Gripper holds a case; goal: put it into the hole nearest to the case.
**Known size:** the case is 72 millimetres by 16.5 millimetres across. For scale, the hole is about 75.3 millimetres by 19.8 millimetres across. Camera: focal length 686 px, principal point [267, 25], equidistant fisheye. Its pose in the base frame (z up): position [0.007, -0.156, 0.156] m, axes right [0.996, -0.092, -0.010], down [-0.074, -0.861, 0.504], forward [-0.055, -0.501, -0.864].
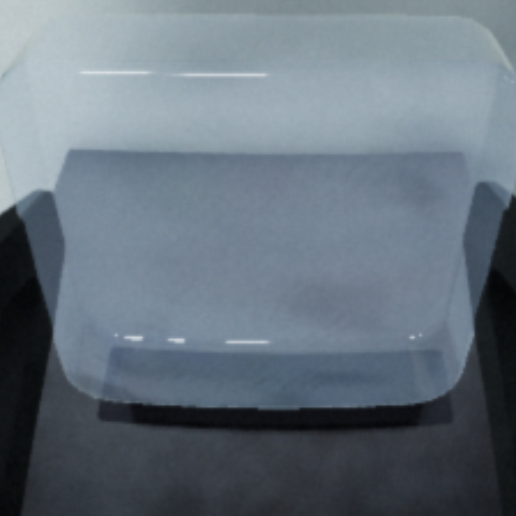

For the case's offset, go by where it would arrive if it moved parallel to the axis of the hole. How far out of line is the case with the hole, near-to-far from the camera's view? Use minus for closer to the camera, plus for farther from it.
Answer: -5.7 mm
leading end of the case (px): [262, 376]
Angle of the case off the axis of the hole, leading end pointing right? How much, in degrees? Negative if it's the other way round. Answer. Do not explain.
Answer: 0
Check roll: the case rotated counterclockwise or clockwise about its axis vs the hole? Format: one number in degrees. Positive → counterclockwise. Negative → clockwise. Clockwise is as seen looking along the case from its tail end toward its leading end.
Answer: 1
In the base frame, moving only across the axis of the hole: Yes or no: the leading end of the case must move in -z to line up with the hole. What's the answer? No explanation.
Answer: yes
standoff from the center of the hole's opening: 16.2 mm
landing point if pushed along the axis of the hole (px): [263, 413]
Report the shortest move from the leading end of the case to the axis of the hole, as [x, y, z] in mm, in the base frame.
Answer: [2.5, -0.2, -5.7]
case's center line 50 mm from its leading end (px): [261, 172]
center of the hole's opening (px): [275, 390]
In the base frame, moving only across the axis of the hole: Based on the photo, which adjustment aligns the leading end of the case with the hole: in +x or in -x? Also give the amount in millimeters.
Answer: +x, 2.5 mm
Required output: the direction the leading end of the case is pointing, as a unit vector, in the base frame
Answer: [-0.09, -0.99, 0.11]
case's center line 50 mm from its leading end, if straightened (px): [258, 196]
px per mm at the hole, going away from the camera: 3.9
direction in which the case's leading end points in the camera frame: [0.00, 0.91, 0.41]
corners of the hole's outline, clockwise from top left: [111, 346], [441, 348], [454, 423], [96, 420]
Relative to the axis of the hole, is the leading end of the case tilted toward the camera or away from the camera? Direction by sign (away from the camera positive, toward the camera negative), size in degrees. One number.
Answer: -6
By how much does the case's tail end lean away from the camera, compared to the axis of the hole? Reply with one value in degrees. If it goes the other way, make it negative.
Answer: 6
